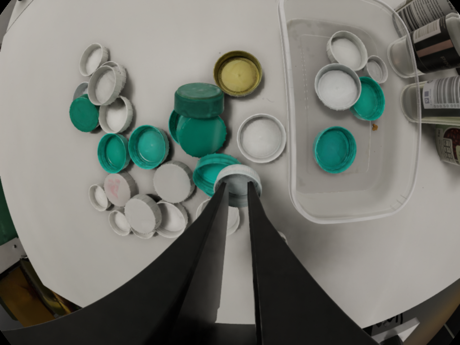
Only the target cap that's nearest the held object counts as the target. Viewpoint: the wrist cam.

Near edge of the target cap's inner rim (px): (218, 164)
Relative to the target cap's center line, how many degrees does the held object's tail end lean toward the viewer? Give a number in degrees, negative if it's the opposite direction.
10.7
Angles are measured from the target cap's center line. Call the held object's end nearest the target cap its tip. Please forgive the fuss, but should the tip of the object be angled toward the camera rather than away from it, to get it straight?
Yes
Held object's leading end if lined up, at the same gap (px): (215, 201)
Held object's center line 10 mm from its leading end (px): (237, 191)
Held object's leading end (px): (238, 180)
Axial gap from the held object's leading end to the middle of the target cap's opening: 18.4 mm
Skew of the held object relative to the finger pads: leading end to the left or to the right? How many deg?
1.6° right
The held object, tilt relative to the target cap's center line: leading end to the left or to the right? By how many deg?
2.0° right
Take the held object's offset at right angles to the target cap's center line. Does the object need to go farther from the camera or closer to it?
Farther from the camera, by 27.2 mm.
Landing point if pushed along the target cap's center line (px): (239, 158)
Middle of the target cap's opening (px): (218, 180)
